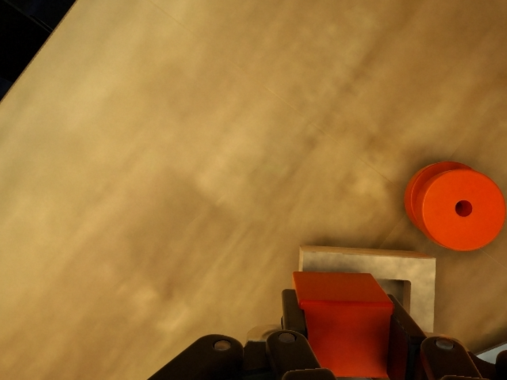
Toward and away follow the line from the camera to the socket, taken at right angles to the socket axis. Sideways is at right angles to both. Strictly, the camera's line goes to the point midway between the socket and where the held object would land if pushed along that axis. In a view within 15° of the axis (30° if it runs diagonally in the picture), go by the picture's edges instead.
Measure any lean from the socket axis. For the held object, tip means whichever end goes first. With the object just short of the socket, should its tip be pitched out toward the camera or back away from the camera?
Back away from the camera
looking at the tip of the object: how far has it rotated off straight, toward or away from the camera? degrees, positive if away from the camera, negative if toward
-9°
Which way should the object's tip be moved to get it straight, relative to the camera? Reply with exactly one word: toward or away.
away
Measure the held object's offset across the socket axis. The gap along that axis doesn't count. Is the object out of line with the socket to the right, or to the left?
left
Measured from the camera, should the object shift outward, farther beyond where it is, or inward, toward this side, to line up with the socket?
Outward
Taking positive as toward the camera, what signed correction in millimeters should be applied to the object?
-13 mm
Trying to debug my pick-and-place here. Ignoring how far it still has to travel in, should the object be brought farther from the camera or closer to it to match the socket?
Farther
